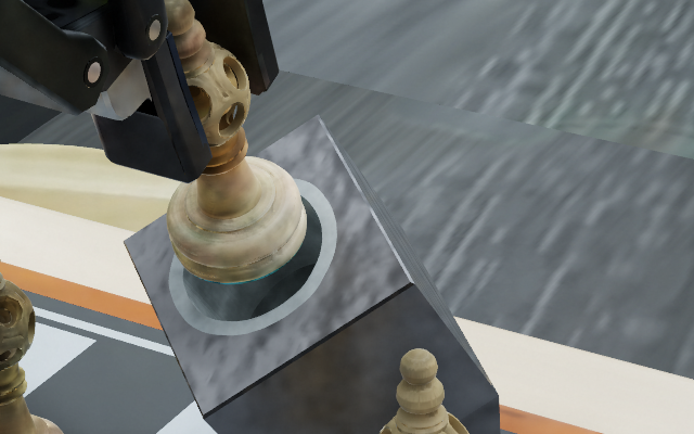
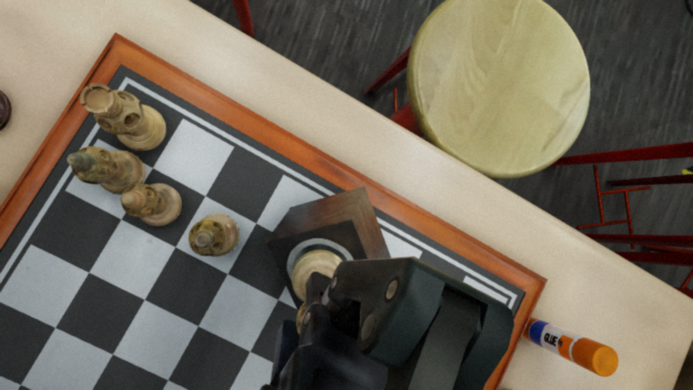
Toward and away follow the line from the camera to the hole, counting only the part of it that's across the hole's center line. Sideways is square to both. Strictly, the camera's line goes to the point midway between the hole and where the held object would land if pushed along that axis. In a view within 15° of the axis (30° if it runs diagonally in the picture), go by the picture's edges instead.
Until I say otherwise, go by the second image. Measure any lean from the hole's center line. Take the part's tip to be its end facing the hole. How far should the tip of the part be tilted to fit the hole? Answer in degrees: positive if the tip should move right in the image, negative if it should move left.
+11°

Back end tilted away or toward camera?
toward

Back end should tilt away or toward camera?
away

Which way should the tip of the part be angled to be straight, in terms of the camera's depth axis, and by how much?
Toward the camera, 11°

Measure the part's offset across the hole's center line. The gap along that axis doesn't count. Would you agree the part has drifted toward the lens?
Yes
